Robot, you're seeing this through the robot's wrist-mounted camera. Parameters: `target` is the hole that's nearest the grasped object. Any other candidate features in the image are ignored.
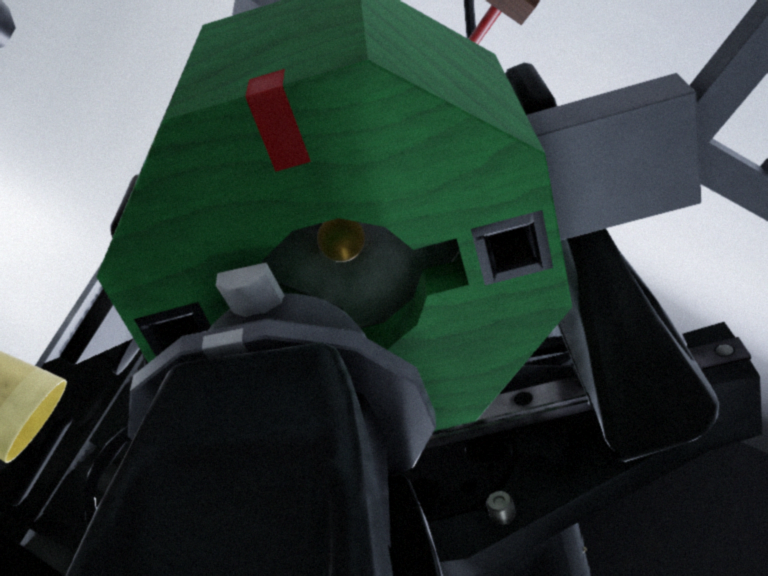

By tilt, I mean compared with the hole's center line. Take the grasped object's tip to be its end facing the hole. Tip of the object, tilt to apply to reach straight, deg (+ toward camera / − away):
-12°

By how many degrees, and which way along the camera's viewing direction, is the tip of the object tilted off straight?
12° toward the camera

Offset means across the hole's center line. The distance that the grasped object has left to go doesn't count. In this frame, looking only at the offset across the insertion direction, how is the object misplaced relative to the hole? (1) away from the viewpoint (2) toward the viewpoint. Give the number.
1

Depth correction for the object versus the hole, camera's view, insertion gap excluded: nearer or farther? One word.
nearer

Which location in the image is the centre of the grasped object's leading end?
(288, 339)

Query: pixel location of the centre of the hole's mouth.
(343, 293)

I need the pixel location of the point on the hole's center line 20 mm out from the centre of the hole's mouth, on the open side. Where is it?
(345, 384)

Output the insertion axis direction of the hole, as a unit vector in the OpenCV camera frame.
[-0.05, -0.58, 0.81]

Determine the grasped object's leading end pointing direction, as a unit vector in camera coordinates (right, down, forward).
[-0.03, -0.74, 0.67]

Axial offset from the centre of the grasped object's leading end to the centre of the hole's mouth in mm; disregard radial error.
5 mm

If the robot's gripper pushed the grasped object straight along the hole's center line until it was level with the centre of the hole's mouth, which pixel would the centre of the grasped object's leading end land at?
(289, 319)
